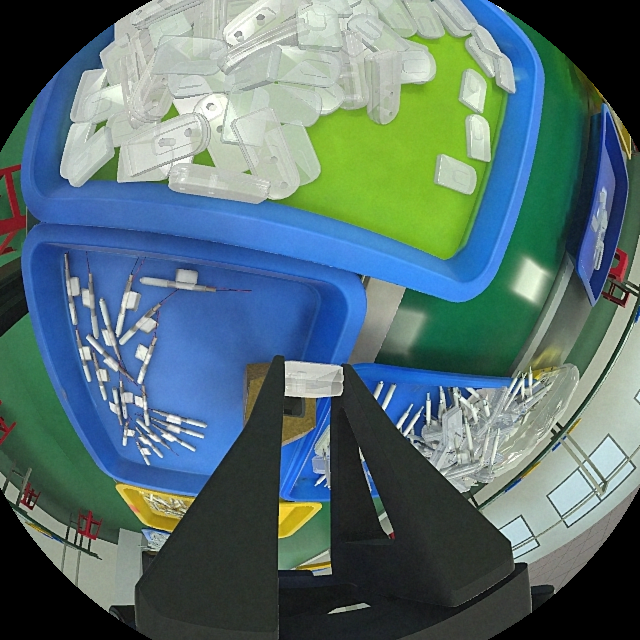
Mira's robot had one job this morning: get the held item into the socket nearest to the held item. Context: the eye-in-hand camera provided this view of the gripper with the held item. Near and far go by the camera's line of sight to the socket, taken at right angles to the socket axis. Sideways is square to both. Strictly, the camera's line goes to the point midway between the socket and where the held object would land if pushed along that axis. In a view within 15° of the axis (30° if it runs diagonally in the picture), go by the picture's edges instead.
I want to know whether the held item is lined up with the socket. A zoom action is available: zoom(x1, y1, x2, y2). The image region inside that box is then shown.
zoom(210, 260, 380, 430)
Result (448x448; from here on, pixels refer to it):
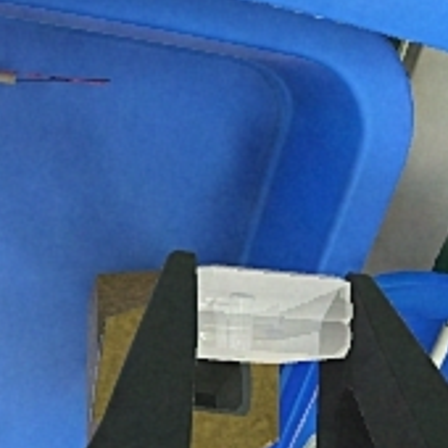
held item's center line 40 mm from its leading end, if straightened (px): (285, 226)
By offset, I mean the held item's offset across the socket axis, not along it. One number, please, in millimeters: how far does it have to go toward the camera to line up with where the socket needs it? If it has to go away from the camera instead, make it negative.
+2.7 mm
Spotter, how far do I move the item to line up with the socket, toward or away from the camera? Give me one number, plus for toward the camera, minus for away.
+2.7 mm
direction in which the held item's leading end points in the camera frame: [-0.24, 0.32, 0.92]
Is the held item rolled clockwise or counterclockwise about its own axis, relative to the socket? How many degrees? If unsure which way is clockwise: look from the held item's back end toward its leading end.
counterclockwise, 1.8°
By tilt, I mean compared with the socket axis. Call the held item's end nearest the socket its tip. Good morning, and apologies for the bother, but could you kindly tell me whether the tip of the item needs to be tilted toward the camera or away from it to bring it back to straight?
Toward
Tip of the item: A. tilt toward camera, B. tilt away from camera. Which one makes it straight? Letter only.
A
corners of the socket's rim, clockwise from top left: (140, 346), (243, 360), (242, 411), (135, 398)
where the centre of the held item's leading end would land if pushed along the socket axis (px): (198, 371)
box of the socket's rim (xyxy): [135, 346, 243, 411]
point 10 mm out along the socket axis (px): (199, 364)
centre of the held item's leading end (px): (221, 334)
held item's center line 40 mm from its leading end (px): (262, 316)
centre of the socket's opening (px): (190, 379)
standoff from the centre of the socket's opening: 22.1 mm
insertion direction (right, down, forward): [-0.31, 0.60, 0.74]
